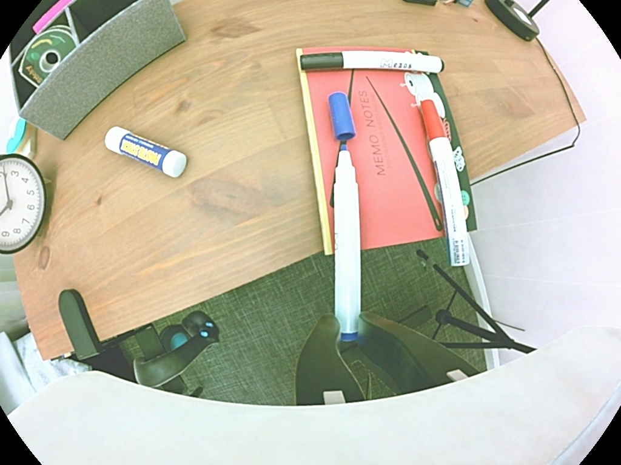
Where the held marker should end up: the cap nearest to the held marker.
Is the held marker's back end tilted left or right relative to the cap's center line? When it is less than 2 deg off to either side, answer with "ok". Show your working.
Leading end at (343, 145)
50 mm back along its center line: (346, 216)
If it were straight, that would be at (355, 217)
The difference has a component of 8.5 px left
At about 1.58 px/mm, that's 8.5 / 1.58 = 5.4 mm
Its back end leans asin(5.4 / 50) = 6° that way, so its leading end points right
=> left

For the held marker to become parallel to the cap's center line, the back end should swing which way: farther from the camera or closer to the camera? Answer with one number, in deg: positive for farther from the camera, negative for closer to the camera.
7

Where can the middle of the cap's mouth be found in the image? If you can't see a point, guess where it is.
(345, 136)

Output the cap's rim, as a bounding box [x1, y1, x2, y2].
[336, 132, 354, 140]

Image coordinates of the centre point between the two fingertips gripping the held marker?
(344, 322)

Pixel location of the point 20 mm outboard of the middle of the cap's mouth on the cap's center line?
(350, 162)

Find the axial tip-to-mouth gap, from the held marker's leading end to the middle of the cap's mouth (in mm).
7.4 mm

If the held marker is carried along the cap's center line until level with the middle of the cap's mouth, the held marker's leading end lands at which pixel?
(342, 135)
